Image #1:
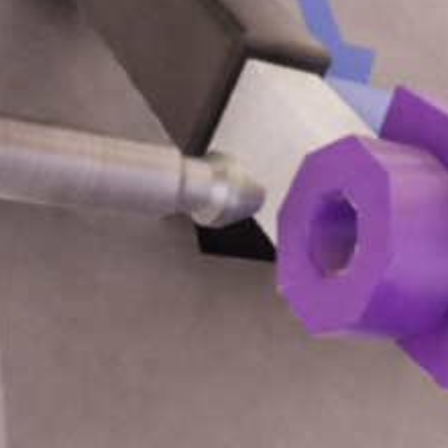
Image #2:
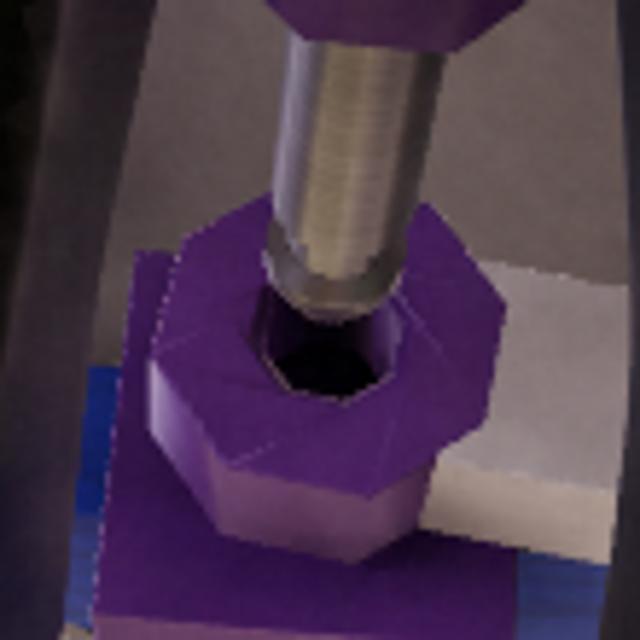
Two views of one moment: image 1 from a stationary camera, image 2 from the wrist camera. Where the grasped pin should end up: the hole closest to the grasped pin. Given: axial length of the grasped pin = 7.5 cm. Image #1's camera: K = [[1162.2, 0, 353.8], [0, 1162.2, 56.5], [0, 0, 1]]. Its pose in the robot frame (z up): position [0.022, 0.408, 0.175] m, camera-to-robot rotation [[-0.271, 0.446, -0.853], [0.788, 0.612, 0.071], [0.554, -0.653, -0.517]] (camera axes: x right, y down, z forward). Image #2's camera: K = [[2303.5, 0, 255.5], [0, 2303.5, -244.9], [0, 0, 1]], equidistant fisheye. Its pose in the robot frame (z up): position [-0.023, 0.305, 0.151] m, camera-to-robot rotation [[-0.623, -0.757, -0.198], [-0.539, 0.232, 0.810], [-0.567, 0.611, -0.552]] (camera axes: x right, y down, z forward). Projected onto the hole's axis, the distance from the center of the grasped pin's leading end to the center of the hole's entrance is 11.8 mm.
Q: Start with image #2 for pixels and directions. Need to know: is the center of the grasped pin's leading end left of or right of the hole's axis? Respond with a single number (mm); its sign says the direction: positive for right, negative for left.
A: -0.5
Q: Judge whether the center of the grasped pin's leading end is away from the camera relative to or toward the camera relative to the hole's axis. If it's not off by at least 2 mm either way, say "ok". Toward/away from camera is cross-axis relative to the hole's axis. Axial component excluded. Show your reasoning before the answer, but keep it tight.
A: Image #2: leading end at (328, 293), hole at (332, 332)
Image #1: leading end at (257, 195), hole at (330, 233)
Let g be the gap along the axis, d the offset away from image #2's camera, and s the offset to the right in image #2
s ≈ -0.5 mm
In image #2 it looks 2.3 mm out along the axis: 0.47 g + 0.88 d = 2.3
In image #1 it looks 8.4 mm out along the axis: 0.81 g + 0.24 d + 0.54 s = 8.4
Solving: g = 11.8 mm, d = -3.7 mm
=> toward
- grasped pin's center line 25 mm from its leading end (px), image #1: (40, 161)
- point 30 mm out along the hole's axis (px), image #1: (91, 205)
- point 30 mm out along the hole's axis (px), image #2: (366, 72)
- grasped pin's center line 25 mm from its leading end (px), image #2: (364, 63)
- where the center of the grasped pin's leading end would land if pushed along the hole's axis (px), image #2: (317, 381)
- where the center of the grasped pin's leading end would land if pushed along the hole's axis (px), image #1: (343, 207)
